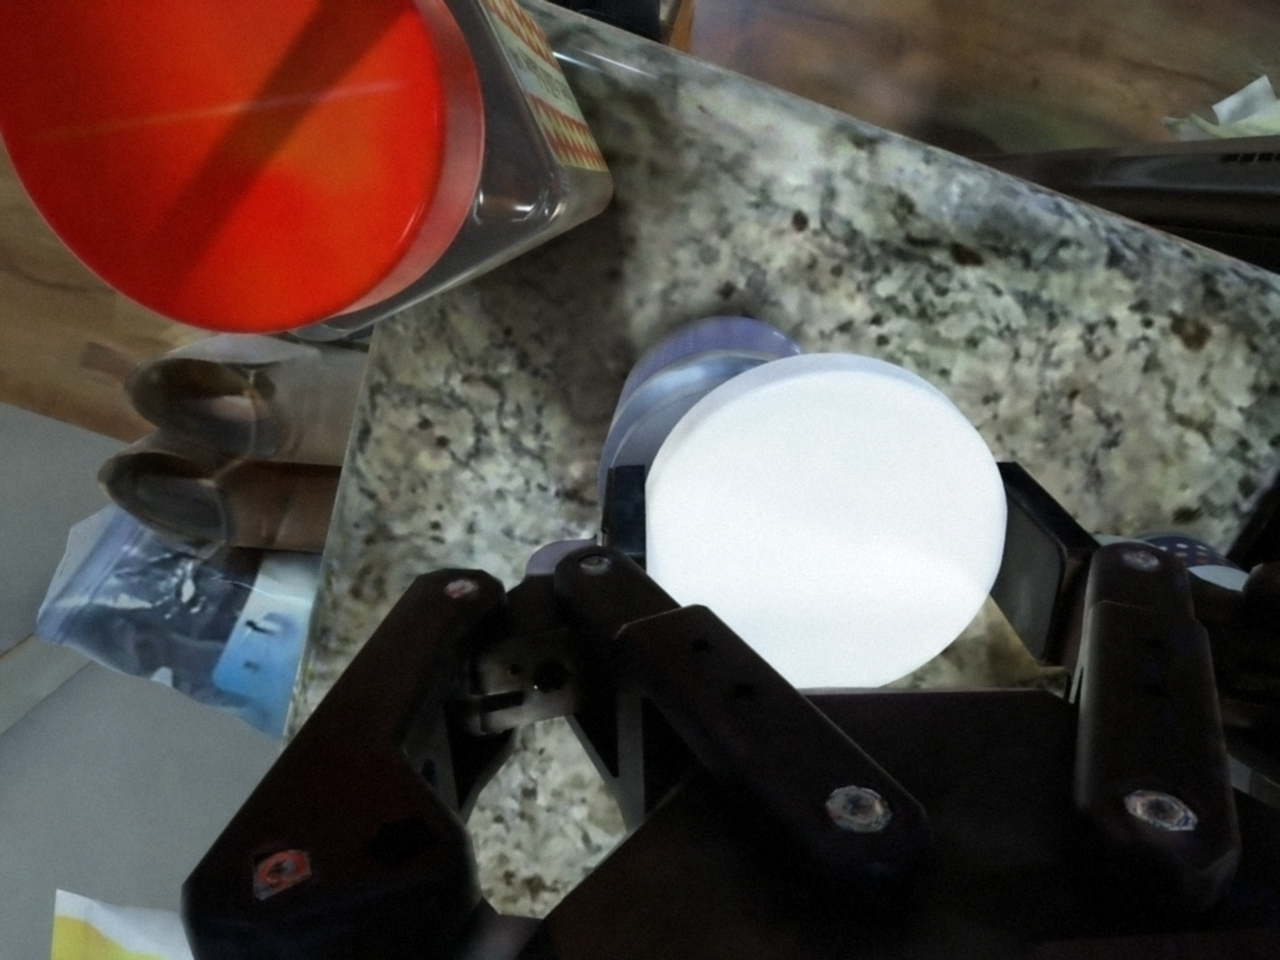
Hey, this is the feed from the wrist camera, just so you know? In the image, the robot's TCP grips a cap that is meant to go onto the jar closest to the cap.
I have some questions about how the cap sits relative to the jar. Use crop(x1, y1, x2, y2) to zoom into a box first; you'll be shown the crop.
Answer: crop(530, 200, 1120, 790)
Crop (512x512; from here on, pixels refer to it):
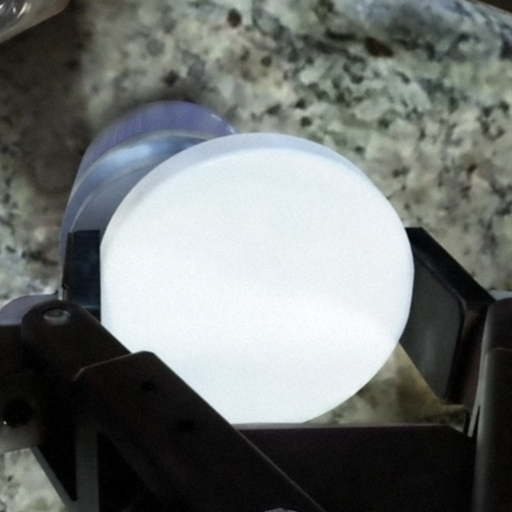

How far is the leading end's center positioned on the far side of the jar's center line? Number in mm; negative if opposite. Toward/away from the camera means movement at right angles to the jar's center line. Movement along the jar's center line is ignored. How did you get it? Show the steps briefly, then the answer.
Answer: Leading end at (245, 279), jar at (175, 272)
Gap along the axis ≈ 25.6 mm
Pushed straight on, it lands at (230, 240)
Its miss has a component of 18.8 px toward the camera
Scale that way ≈ 3.66 px/mm
Offset = 18.8 / 3.66 = 5.1 mm
=> -5.1

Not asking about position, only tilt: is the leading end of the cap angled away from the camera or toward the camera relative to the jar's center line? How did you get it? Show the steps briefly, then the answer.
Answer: Leading end at (245, 279)
10 mm back along its center line: (253, 300)
If it were straight, that would be at (252, 298)
The difference has a component of 2.0 px away from the camera
At about 4.41 px/mm, that's 2.0 / 4.41 = 0.5 mm
Its back end leans asin(0.5 / 10) = 3° that way, so its leading end points toward the camera
=> Toward

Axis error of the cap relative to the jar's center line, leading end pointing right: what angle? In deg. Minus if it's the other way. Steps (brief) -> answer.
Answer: Leading end at (245, 279)
10 mm back along its center line: (253, 300)
If it were straight, that would be at (252, 298)
The difference has a component of 0.9 px right
At about 4.94 px/mm, that's 0.9 / 4.94 = 0.2 mm
Its back end leans asin(0.2 / 10) = 1° that way, so its leading end points left
=> -1

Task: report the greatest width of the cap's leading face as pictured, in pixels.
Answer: 306

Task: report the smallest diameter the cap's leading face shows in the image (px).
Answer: 269

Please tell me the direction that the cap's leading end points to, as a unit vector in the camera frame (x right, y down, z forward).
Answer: [0.02, -0.38, 0.93]

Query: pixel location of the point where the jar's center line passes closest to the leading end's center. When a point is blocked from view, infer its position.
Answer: (182, 316)
